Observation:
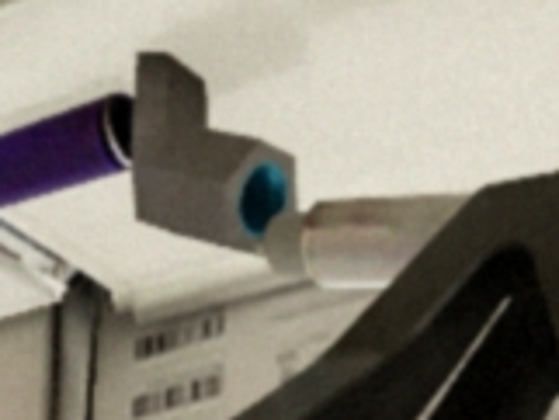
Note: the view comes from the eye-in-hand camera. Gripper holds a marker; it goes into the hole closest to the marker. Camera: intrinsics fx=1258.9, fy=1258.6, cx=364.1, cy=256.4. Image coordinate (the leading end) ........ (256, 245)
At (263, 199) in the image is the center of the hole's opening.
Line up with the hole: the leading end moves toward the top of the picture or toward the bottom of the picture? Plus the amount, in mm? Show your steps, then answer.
Leading end at (256, 245), hole at (263, 199)
Gap along the axis ≈ 2.5 mm
Pushed straight in, it lands at (243, 242)
Its miss has a component of 46.2 px toward the bottom of the picture
Scale that way ≈ 6.74 px/mm
Offset = 46.2 / 6.74 = 6.9 mm
So: 6.9 mm up
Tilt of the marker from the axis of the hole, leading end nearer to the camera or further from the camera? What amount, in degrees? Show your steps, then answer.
If it were straight, the marker would be seen about 52° from end-on
It's seen about 50° from end-on
Its tail end leans 52 - 50 = 2° nearer to the camera, so its leading end points further from the camera
So: 2° further
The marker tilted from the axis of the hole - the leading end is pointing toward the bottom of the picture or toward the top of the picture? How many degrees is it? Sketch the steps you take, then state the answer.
Leading end at (256, 245)
20 mm back along its center line: (368, 241)
If it were straight, that would be at (366, 273)
The difference has a component of 31.4 px toward the top of the picture
At about 7.27 px/mm, that's 31.4 / 7.27 = 4.3 mm
Its tail end leans asin(4.3 / 20) = 12° that way, so its leading end points toward the bottom of the picture
So: 12° down
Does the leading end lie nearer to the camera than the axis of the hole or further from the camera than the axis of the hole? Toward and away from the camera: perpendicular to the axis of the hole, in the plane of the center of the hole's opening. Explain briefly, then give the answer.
Leading end at (256, 245), hole at (263, 199)
Gap along the axis ≈ 2.5 mm
Pushed straight in, it lands at (243, 242)
Its miss has a component of 9.7 px nearer to the camera
Scale that way ≈ 4.22 px/mm
Offset = 9.7 / 4.22 = 2.3 mm
So: Nearer
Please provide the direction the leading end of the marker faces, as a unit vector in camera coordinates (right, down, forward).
[-0.82, 0.02, 0.57]
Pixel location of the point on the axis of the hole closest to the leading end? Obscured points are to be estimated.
(276, 202)
